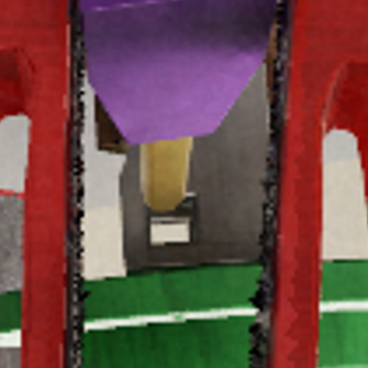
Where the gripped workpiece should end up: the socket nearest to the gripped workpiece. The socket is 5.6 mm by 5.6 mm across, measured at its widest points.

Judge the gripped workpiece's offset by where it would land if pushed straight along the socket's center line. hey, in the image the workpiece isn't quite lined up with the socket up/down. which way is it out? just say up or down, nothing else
up
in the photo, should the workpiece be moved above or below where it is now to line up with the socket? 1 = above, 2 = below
2
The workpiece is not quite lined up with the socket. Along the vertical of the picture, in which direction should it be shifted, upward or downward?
Downward
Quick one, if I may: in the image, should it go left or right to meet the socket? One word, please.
right
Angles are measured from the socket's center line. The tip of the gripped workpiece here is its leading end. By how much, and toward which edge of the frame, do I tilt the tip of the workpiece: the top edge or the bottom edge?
6° toward the top edge
